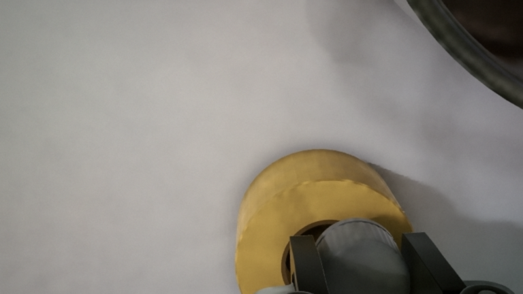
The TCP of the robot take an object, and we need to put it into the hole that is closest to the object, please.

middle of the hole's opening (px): x=327, y=265
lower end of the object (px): x=354, y=262
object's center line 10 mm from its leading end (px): x=360, y=277
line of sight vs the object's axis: 27 degrees
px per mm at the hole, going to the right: 3.0
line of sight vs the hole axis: 30 degrees
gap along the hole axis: 15 mm
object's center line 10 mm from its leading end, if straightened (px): x=360, y=279
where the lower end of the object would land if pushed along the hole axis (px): x=346, y=240

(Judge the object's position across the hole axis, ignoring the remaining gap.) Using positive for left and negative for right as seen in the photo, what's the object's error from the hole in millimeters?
-9 mm

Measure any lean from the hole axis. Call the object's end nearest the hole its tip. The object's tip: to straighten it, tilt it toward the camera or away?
Toward, by 4°.

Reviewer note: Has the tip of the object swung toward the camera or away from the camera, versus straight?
The tip has swung 4° away from the camera.

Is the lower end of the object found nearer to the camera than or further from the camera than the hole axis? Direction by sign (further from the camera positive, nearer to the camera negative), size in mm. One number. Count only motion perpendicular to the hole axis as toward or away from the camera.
-7

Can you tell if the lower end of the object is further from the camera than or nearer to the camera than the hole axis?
nearer
